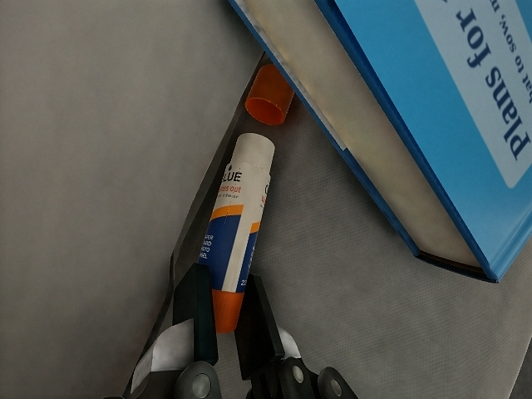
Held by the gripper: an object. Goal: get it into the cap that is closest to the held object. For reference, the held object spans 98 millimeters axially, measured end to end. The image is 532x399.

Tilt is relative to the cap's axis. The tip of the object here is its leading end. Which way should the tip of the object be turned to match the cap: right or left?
Right

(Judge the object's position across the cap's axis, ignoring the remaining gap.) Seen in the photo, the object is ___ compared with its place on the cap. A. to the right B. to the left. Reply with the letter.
A

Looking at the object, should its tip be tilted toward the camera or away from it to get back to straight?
toward
